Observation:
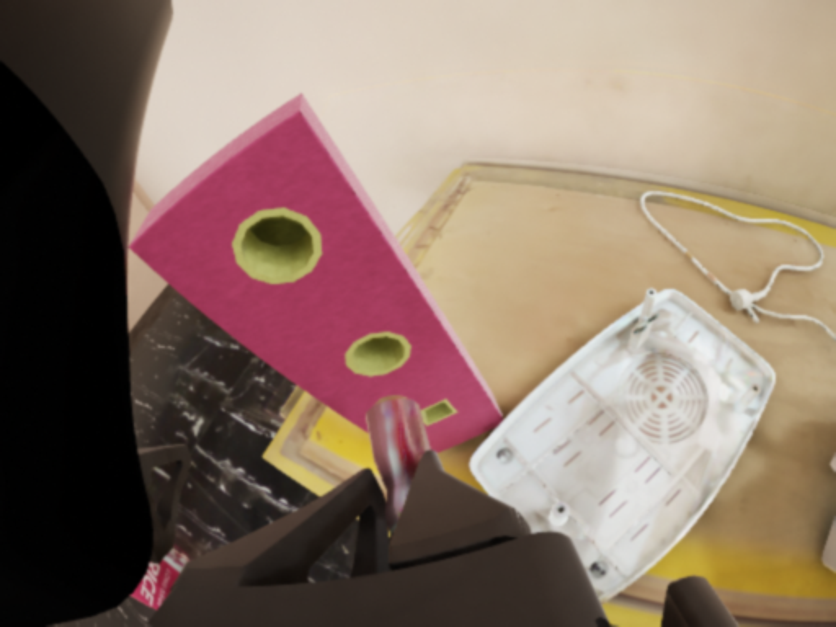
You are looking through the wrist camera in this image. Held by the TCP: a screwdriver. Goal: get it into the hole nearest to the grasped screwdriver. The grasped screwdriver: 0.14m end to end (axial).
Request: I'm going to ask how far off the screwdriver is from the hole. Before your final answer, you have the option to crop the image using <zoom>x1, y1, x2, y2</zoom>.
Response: <zoom>230, 250, 490, 510</zoom>
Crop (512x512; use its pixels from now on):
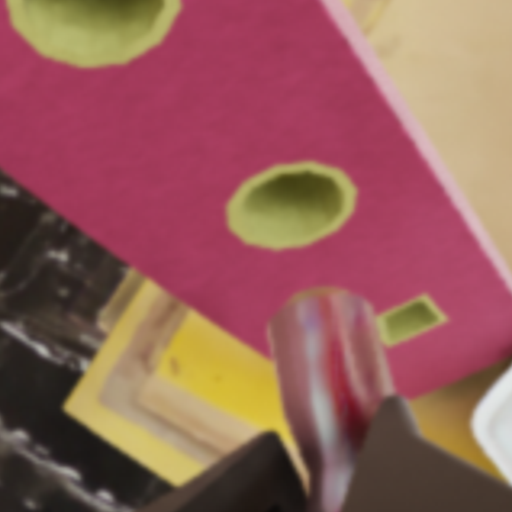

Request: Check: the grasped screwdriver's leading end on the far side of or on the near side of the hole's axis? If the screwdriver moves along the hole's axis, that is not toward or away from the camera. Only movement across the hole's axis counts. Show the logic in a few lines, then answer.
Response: Leading end at [316, 301], hole at [292, 208]
Gap along the axis ≈ 35.5 mm
Pushed straight in, it lands at [283, 170]
Its miss has a component of 38.8 px to the near side
Scale that way ≈ 2.78 px/mm
Offset = 38.8 / 2.78 = 14.0 mm
Final answer: Near side

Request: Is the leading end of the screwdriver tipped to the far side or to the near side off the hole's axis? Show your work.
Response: If it were straight, the screwdriver would be seen about 59° from end-on
It's seen about 64° from end-on
Its tail end leans 64 - 59 = 5° to the far side, so its leading end points to the near side
Final answer: Near side
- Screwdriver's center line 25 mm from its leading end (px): [342, 420]
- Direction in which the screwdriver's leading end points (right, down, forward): [-0.22, -0.75, 0.62]
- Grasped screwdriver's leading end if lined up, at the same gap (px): [324, 334]
